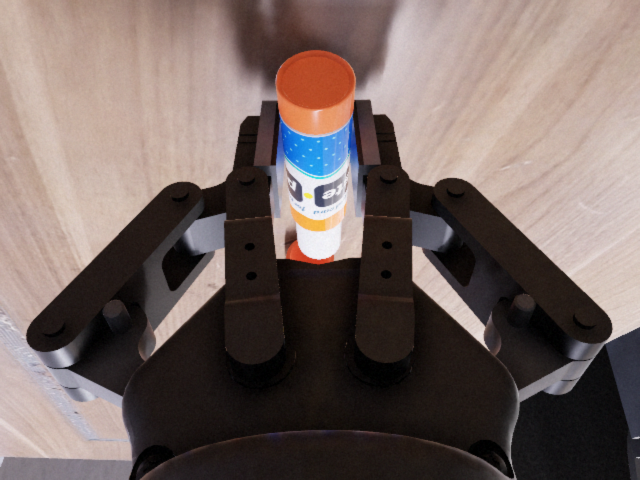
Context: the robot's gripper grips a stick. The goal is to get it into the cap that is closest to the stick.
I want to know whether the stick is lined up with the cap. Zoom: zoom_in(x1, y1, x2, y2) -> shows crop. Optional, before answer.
zoom_in(230, 100, 440, 310)
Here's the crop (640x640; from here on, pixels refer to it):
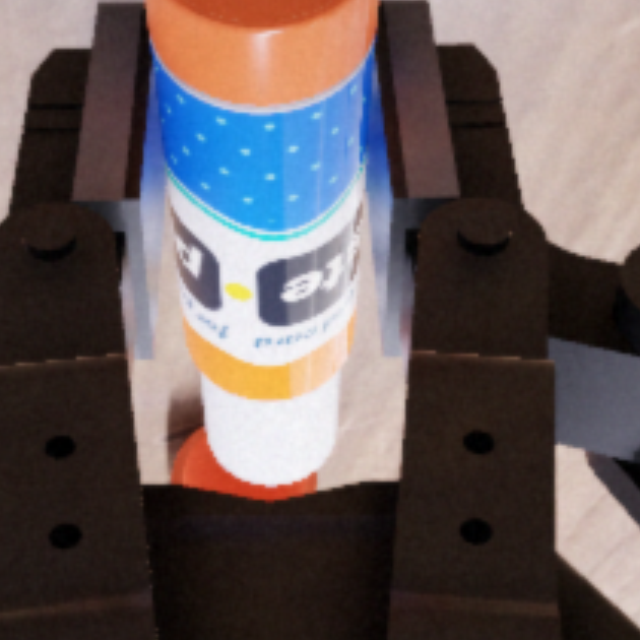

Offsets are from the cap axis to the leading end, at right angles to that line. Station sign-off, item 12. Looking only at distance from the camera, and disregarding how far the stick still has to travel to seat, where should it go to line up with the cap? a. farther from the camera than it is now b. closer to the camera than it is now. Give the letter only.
a

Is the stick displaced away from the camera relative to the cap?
No

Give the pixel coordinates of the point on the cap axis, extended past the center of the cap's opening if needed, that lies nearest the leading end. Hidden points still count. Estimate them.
(249, 405)

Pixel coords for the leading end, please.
(271, 426)

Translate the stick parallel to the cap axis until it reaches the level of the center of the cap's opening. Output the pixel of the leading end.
(264, 497)

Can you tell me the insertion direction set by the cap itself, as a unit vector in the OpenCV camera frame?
[-0.05, 0.50, 0.86]

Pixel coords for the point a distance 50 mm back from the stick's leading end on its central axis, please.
(267, 257)

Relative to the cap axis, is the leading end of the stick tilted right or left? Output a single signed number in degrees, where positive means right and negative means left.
3

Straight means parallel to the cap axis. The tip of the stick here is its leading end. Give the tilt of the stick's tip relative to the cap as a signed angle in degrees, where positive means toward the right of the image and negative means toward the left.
+3°

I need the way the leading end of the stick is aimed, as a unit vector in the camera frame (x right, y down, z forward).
[0.01, 0.44, 0.90]

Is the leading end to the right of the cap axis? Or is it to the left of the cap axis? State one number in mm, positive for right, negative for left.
3.7

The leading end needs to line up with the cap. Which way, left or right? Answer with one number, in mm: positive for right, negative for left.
-3.7

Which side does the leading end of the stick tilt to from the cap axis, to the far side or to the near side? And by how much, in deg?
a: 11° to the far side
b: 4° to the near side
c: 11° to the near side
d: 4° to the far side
d

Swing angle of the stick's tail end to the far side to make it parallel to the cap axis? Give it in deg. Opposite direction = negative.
4

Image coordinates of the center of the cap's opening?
(244, 477)
